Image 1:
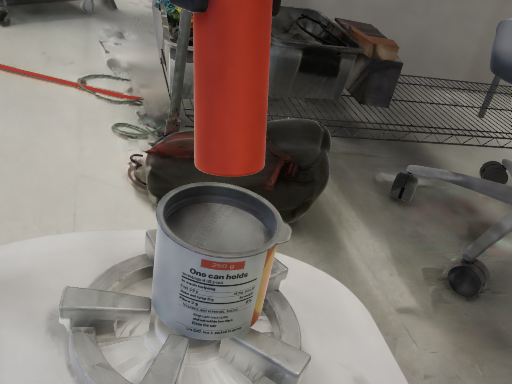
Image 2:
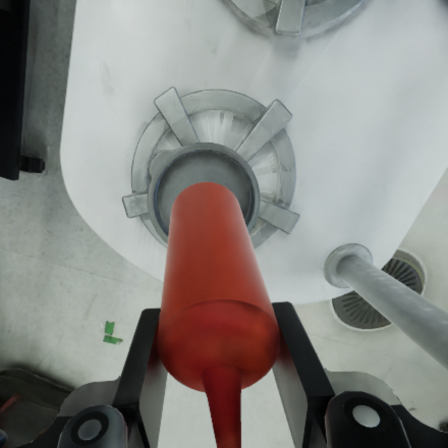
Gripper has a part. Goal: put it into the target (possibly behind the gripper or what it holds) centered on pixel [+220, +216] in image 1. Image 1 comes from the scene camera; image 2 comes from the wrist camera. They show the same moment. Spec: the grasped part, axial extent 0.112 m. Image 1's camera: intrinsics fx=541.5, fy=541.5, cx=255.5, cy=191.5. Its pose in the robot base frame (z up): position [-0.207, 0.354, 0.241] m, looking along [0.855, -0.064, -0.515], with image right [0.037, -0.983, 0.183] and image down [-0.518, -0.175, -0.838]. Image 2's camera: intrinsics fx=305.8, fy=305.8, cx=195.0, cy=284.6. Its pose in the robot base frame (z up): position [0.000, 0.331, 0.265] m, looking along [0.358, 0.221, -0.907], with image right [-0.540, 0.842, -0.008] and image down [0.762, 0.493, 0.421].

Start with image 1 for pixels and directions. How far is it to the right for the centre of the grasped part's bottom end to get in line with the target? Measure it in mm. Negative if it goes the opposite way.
0.2
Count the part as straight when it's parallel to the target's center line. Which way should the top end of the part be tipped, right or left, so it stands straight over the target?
It should be tipped right.
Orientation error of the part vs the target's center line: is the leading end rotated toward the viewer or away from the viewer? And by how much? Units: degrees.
11° toward
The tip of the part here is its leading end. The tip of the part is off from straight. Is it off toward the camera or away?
toward
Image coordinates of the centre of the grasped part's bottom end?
(229, 166)
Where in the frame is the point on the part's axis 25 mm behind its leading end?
(230, 115)
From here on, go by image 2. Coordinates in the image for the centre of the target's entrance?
(203, 204)
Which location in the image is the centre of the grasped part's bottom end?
(205, 214)
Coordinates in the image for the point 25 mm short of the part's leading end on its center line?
(208, 240)
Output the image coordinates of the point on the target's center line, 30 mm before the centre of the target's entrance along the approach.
(204, 215)
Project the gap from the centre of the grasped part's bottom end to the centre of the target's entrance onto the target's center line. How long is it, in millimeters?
30.3 mm
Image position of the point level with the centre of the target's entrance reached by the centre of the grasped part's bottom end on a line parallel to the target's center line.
(204, 203)
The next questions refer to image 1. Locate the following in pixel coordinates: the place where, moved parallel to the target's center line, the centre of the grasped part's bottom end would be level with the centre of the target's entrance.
(220, 216)
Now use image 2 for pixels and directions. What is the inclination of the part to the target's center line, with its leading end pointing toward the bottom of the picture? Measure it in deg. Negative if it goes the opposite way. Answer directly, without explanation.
-14
